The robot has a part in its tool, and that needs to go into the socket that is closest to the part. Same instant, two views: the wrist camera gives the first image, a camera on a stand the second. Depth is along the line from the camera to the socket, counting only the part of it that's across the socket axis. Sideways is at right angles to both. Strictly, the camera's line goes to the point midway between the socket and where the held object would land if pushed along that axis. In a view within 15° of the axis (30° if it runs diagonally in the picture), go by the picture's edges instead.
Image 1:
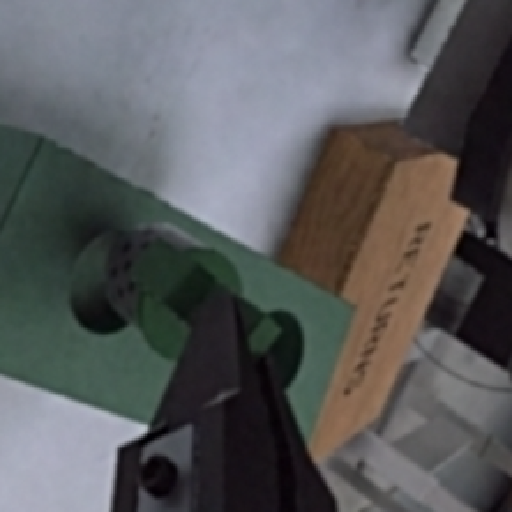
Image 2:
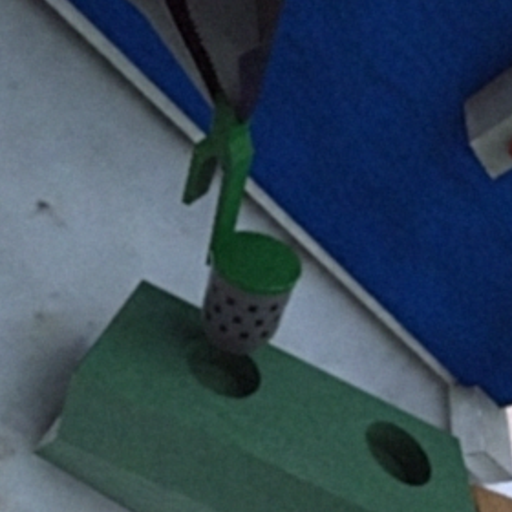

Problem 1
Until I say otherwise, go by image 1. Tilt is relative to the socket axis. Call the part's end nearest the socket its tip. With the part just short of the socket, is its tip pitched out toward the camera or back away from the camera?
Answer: Back away from the camera
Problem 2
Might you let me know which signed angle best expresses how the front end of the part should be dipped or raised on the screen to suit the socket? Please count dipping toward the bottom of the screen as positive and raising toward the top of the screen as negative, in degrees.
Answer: +8°
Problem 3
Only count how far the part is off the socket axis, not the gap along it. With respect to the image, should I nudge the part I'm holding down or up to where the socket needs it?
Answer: down
